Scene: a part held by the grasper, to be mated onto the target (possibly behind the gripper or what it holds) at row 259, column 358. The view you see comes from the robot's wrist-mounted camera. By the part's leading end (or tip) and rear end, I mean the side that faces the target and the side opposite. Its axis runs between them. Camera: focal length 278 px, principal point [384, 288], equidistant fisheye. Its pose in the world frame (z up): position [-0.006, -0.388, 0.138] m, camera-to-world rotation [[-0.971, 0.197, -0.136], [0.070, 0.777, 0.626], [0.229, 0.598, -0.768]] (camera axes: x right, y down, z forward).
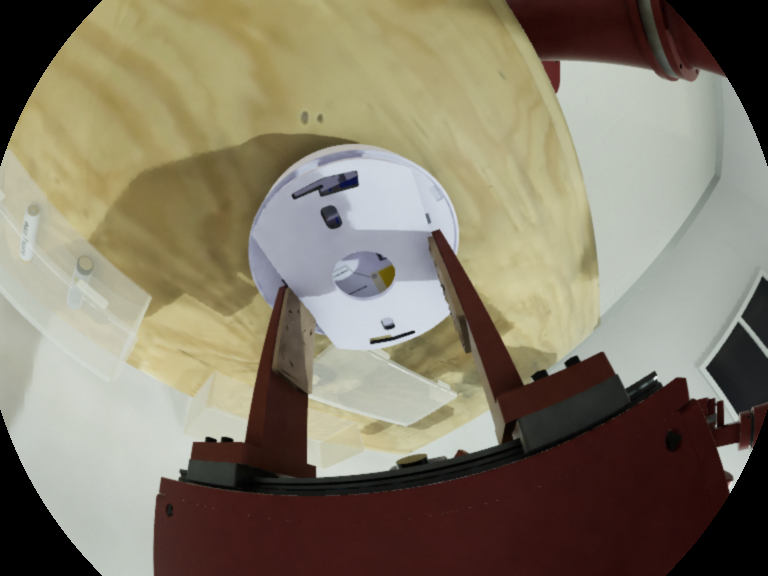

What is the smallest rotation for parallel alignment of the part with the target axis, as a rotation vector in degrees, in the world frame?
[3, -9, 0]
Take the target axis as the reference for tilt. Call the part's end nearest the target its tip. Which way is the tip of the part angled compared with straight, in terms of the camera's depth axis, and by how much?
Toward the camera, 2°
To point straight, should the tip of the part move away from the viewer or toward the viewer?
away
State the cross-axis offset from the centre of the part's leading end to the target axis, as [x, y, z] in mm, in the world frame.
[0.2, 0.8, 0.0]
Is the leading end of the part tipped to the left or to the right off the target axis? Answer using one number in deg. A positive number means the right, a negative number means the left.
9
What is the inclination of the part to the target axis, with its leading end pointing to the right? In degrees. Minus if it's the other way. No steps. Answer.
9
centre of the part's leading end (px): [363, 275]
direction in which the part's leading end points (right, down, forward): [-0.08, -0.66, 0.75]
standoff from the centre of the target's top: 13.9 mm
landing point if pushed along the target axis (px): [358, 257]
